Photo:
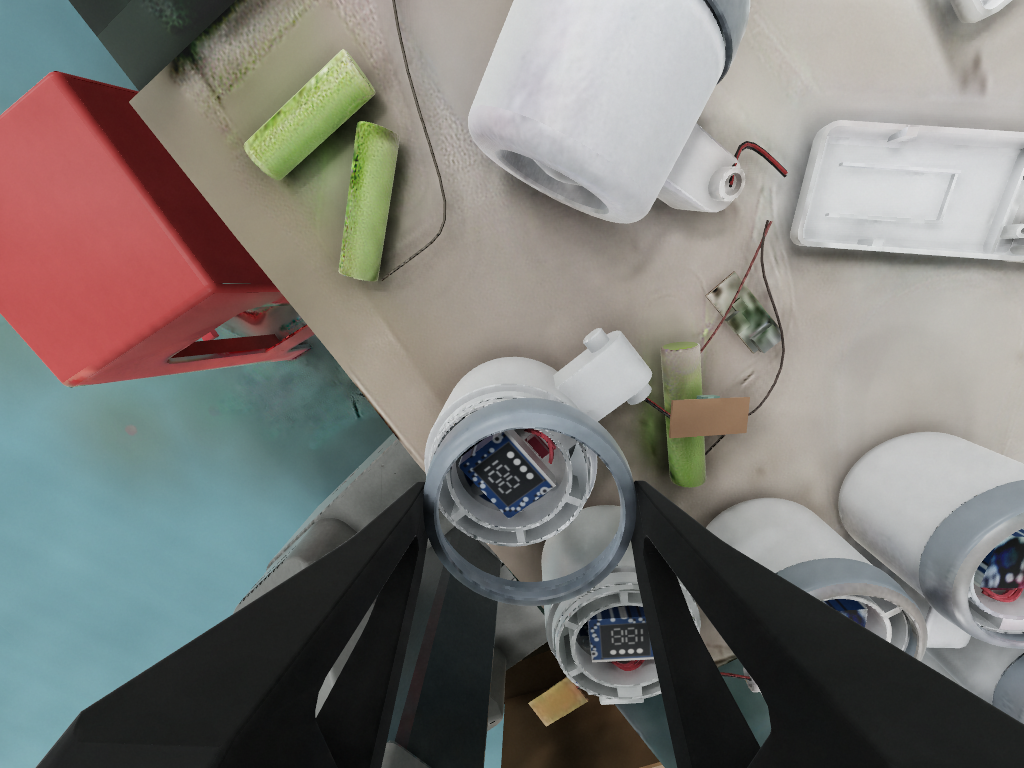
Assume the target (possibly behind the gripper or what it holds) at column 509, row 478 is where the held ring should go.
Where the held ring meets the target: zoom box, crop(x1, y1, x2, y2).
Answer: crop(360, 290, 750, 680)
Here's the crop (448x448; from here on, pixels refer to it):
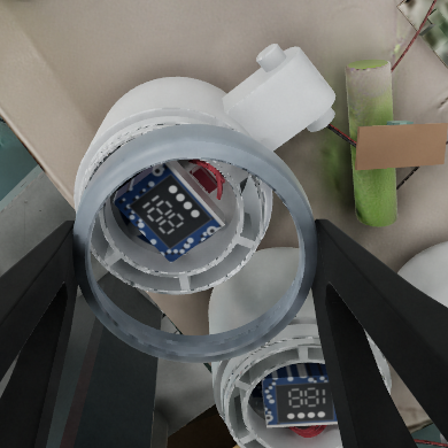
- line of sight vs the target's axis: 30 degrees
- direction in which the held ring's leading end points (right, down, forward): [0.03, -0.21, 0.98]
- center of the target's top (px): (171, 216)
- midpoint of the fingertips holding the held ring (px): (193, 239)
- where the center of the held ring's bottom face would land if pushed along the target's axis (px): (193, 218)

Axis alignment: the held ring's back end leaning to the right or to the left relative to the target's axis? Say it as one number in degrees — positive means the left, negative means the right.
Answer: 0
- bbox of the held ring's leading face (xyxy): [77, 123, 312, 340]
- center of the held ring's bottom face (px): (193, 237)
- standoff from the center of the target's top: 9.6 mm
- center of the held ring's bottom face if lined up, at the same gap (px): (169, 235)
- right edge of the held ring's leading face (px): (312, 242)
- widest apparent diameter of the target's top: 187 px
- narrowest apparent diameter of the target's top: 167 px

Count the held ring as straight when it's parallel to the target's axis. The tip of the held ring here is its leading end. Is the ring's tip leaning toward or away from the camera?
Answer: It's leaning away from the camera.

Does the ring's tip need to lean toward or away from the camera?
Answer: It needs to lean toward the camera.
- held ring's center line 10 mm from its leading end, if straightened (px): (193, 260)
